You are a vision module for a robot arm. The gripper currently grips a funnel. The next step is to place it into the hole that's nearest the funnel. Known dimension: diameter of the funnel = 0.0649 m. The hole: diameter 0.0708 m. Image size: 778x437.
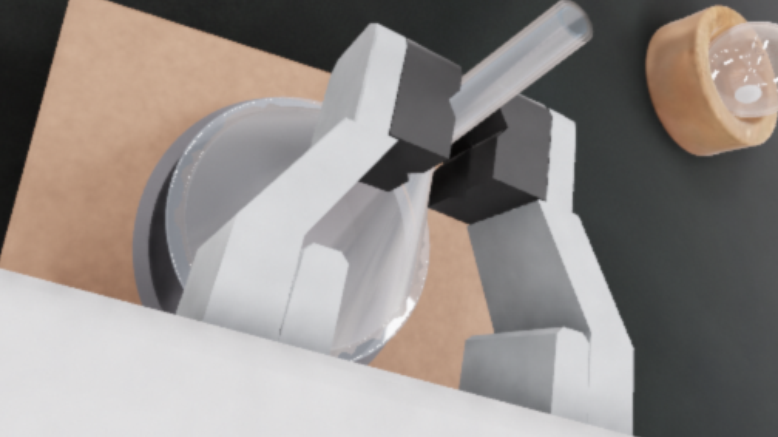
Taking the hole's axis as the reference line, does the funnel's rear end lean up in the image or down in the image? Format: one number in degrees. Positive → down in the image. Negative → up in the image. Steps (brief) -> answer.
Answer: Leading end at [310, 222]
50 mm back along its center line: [424, 134]
If it were straight, that would be at [440, 190]
The difference has a component of 58.7 px up in the image
At about 6.04 px/mm, that's 58.7 / 6.04 = 9.7 mm
Its rear end leans asin(9.7 / 50) = 11° that way, so its leading end points down in the image
Final answer: -11

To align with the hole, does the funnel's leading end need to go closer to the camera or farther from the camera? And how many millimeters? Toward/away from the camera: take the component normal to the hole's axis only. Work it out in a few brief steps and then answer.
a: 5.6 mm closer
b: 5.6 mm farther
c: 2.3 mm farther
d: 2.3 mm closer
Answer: Leading end at [310, 222], hole at [292, 242]
Gap along the axis ≈ 17.7 mm
Pushed straight in, it lands at [281, 229]
Its miss has a component of 8.3 px closer to the camera
Scale that way ≈ 3.61 px/mm
Offset = 8.3 / 3.61 = 2.3 mm
Final answer: c
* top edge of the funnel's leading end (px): [273, 98]
